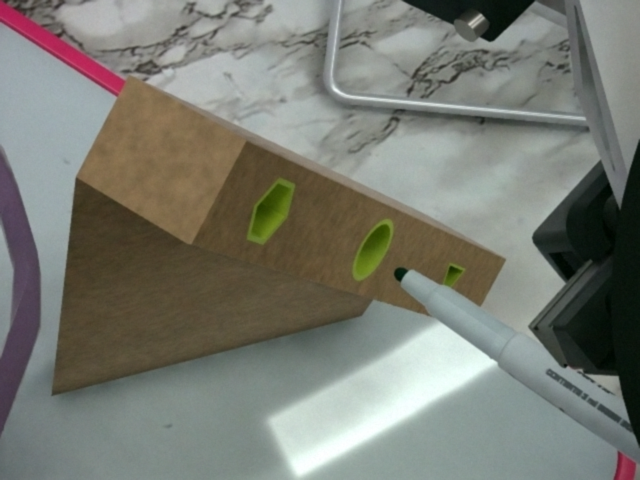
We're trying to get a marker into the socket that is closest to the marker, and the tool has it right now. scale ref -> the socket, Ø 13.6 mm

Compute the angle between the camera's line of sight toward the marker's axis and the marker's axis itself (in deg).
66°

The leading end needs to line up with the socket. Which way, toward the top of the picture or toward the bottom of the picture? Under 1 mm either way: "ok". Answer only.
up

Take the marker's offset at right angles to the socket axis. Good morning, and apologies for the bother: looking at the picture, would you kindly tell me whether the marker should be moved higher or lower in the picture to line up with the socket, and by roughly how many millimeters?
Higher, by 1.6 mm

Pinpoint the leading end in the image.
(395, 270)

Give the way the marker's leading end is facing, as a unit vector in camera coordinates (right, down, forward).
[-0.74, -0.51, 0.44]

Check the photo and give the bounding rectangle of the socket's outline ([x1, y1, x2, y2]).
[356, 224, 390, 275]

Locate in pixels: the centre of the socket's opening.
(373, 249)

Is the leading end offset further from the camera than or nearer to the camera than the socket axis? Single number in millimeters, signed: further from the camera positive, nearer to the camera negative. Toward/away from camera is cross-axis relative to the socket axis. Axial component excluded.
7.5

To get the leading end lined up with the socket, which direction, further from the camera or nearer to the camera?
nearer

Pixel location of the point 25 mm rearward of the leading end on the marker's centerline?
(476, 326)

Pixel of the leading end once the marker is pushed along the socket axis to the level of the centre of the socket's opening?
(380, 261)

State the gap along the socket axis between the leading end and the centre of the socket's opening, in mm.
4.6 mm

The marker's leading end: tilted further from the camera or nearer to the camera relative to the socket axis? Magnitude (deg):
further, 3°

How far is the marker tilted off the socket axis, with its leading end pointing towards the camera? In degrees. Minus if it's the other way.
-3

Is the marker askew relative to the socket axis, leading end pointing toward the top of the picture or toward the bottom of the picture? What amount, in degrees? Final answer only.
up, 4°

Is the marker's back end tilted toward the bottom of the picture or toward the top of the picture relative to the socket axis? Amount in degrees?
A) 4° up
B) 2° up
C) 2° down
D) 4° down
D

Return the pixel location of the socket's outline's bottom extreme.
(358, 275)
